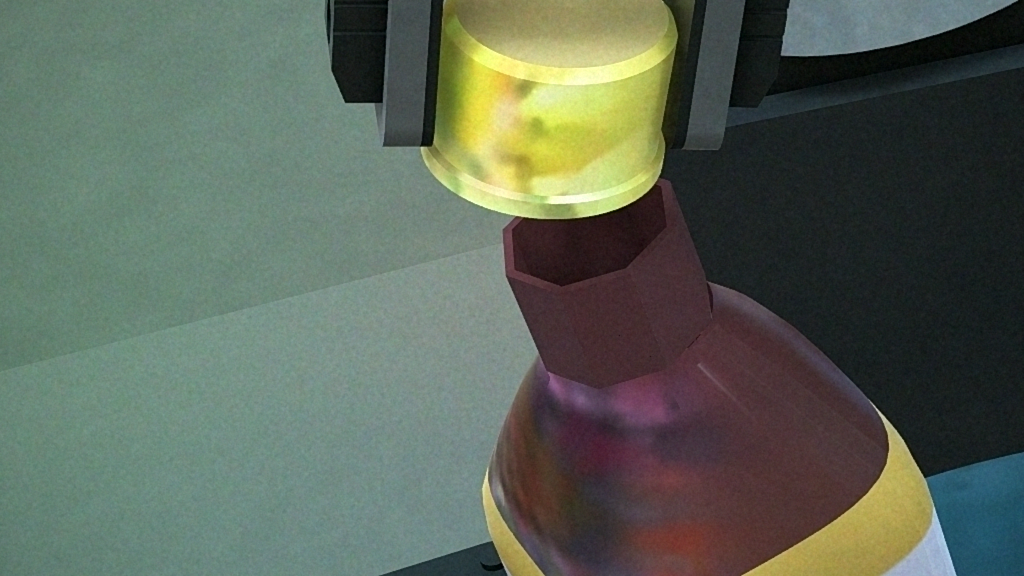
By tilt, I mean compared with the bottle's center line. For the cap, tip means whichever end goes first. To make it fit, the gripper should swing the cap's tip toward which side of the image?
Right

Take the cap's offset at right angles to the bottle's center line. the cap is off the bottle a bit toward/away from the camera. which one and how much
toward, 13 mm

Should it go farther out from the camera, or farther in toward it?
Farther out from the camera, 13 mm.

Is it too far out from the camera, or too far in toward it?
Too far in toward the camera, 13 mm.
